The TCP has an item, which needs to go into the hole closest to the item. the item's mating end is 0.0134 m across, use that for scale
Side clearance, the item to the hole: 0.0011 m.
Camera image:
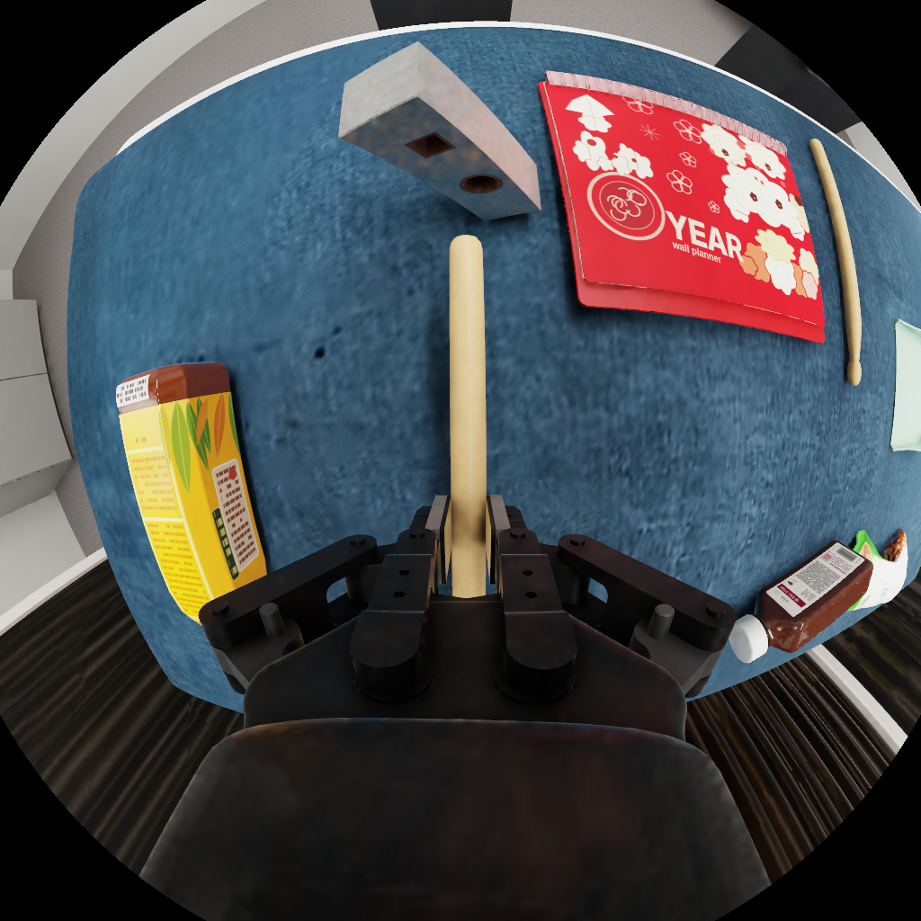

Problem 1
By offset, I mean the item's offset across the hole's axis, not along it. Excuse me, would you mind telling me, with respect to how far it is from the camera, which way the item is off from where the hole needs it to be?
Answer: Too near the camera
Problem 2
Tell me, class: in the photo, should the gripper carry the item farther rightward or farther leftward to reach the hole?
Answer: It should carry it farther rightward.
